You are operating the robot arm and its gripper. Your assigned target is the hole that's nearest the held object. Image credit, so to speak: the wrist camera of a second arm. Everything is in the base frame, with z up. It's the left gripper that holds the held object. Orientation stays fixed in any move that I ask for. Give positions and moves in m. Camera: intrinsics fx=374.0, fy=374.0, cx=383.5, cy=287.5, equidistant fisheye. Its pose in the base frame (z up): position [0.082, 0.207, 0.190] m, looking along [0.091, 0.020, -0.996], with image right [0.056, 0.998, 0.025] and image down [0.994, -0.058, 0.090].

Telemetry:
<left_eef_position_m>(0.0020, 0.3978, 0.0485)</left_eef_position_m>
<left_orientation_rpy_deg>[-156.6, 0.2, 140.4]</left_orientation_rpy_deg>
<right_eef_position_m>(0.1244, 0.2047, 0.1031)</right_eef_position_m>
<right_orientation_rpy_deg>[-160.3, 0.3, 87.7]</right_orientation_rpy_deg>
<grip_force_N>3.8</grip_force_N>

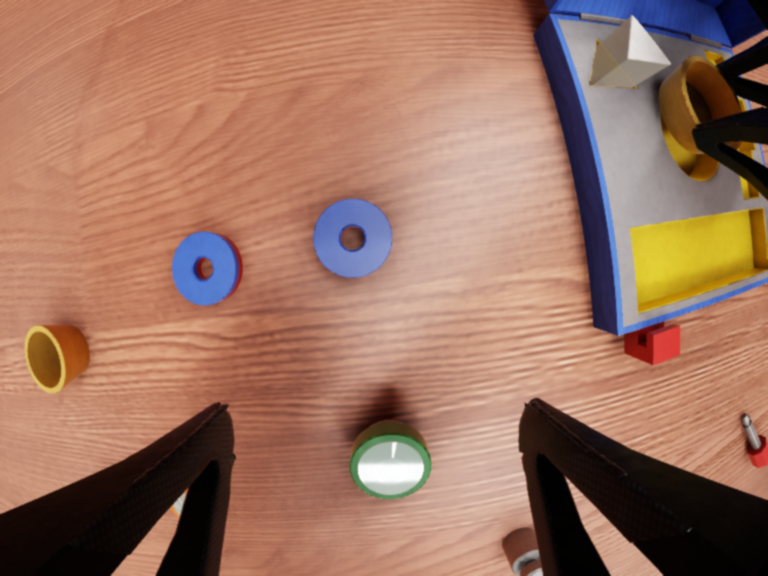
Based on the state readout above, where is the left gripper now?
(0.0020, 0.3978, 0.0485)
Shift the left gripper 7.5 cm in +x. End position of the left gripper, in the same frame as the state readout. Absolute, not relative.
(0.0770, 0.3978, 0.0485)
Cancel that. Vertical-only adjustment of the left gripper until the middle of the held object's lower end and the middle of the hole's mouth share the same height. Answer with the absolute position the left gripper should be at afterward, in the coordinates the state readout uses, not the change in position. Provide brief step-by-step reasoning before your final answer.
Now at (0.0020, 0.3978, 0.0485)
Move by (0.0000, 0.0000, -0.0031)
x: 0.0020 + 0.0000 = 0.0020
y: 0.3978 + 0.0000 = 0.3978
z: 0.0485 - 0.0031 = 0.0454
=> (0.0020, 0.3978, 0.0454)
